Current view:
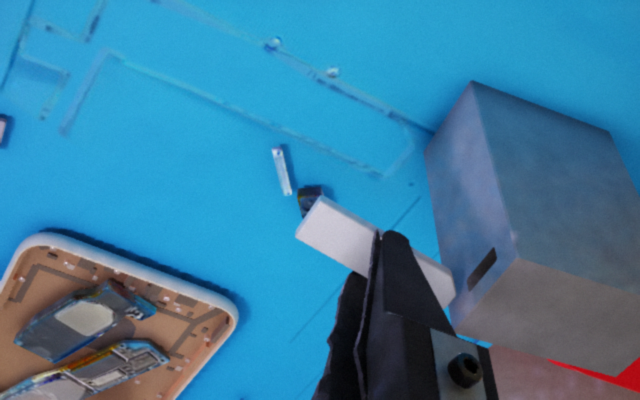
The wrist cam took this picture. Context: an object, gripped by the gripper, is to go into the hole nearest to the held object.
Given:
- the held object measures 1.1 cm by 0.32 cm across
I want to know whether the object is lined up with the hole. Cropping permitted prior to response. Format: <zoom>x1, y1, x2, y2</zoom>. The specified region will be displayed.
<zoom>220, 110, 510, 400</zoom>
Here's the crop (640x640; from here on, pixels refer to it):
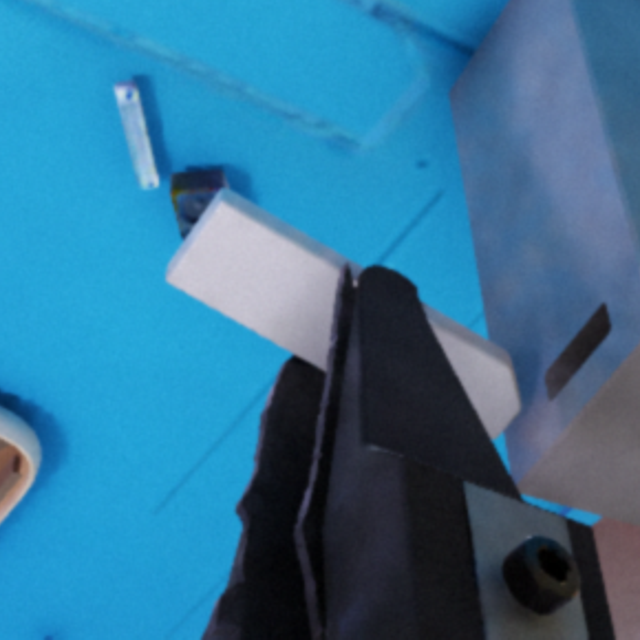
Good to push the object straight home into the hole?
Not yet. Tilt the object's tail end 13.0° down in the image and 3.7° closer to the camera, pivoting on its leading end. Turn it 12.8° clockwise, as seen from its tail end. Shift the object 8 mm up in the image and 7 mm closer to the camera. Then push it straight in.
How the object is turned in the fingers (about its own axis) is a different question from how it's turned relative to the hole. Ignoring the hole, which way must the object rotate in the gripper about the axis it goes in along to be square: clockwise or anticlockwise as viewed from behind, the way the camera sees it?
clockwise
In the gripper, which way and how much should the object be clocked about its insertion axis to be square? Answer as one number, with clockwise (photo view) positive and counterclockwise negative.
11.7°
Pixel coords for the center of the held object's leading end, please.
x=510, y=414
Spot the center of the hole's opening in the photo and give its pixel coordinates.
x=576, y=352
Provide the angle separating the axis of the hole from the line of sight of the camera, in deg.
61.8
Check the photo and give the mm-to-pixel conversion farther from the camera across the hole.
4.9
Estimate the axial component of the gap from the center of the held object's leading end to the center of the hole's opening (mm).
1
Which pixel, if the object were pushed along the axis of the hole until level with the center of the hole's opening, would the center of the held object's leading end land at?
x=523, y=417
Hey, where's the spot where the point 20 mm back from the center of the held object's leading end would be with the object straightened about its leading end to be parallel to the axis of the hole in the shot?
x=333, y=363
